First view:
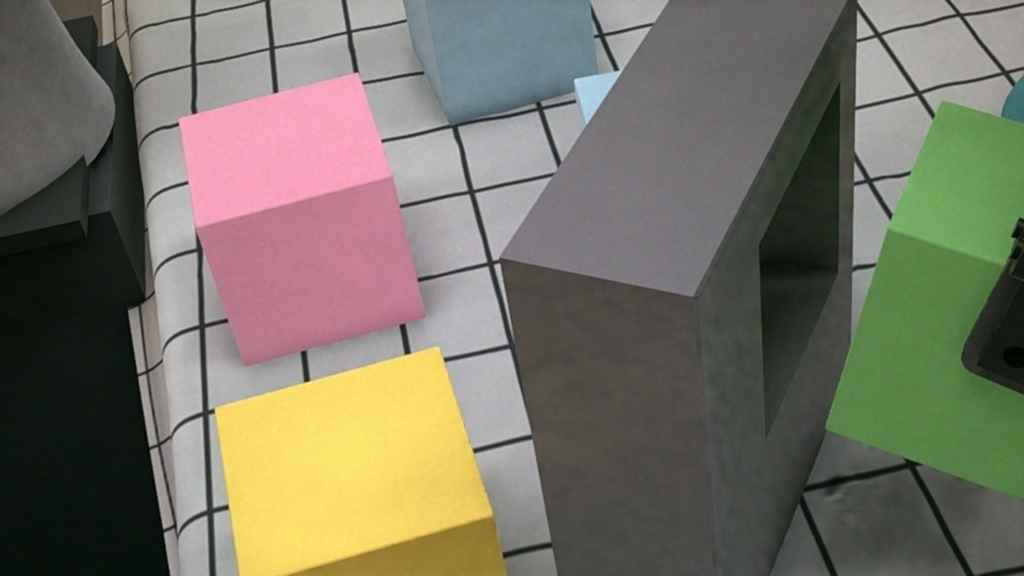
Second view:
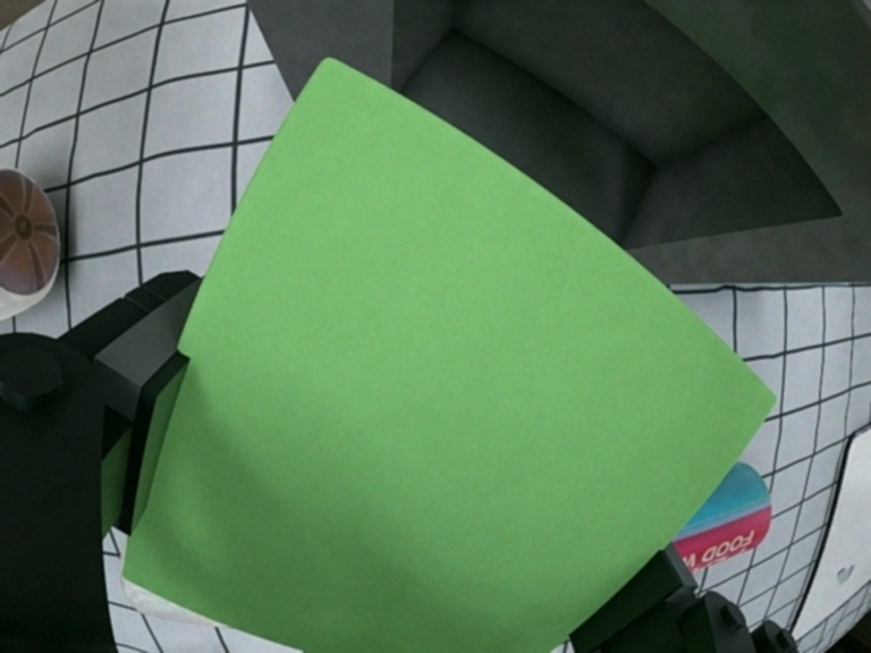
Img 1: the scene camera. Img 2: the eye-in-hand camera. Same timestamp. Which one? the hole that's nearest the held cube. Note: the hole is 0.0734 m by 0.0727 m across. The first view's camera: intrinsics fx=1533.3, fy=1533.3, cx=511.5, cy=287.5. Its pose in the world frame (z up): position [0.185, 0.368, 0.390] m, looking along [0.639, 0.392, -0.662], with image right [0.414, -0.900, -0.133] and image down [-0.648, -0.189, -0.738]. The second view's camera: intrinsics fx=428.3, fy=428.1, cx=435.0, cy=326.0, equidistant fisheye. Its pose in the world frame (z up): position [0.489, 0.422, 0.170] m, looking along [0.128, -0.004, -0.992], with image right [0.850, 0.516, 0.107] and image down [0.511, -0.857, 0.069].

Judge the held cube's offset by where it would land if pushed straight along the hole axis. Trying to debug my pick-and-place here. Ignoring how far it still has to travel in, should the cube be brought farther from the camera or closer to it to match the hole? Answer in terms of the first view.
Closer
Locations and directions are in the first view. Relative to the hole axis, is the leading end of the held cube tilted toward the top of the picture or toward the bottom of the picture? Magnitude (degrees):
8 deg up
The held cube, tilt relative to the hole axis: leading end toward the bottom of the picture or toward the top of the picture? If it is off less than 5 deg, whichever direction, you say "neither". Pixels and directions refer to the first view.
Up
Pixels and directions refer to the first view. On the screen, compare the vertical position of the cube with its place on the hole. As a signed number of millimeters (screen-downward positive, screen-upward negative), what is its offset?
-3.6 mm
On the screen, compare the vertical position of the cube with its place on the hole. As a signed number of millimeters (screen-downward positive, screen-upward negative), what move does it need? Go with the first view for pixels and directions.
+3.6 mm
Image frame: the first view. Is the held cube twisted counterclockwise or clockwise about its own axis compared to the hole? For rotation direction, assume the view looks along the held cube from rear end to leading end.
Clockwise
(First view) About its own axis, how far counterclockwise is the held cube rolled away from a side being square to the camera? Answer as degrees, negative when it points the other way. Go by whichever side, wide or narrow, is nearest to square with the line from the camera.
35
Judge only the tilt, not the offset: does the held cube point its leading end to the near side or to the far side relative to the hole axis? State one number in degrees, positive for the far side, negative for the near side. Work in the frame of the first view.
-8
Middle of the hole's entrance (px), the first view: (802, 260)
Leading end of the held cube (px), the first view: (883, 262)
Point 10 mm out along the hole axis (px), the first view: (837, 267)
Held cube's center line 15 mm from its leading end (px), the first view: (936, 280)
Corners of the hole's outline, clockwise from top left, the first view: (840, 80), (838, 273), (765, 440), (758, 245)
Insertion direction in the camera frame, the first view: [-0.90, -0.19, 0.39]
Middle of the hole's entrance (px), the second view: (561, 126)
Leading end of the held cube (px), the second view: (529, 231)
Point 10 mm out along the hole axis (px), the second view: (537, 166)
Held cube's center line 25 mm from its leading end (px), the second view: (452, 352)
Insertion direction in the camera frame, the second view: [0.52, -0.86, 0.00]
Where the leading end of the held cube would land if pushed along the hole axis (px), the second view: (582, 139)
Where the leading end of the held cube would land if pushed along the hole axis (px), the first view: (807, 248)
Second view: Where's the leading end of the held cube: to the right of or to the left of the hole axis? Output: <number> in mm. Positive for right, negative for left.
4.6
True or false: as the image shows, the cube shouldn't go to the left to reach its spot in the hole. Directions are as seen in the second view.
False
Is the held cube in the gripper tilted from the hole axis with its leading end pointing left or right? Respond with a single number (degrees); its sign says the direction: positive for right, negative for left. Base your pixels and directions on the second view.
1
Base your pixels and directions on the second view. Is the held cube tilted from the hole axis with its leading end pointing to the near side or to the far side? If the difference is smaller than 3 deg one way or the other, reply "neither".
Near side
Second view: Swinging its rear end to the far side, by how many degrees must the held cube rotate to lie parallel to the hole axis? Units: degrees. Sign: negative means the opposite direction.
-11
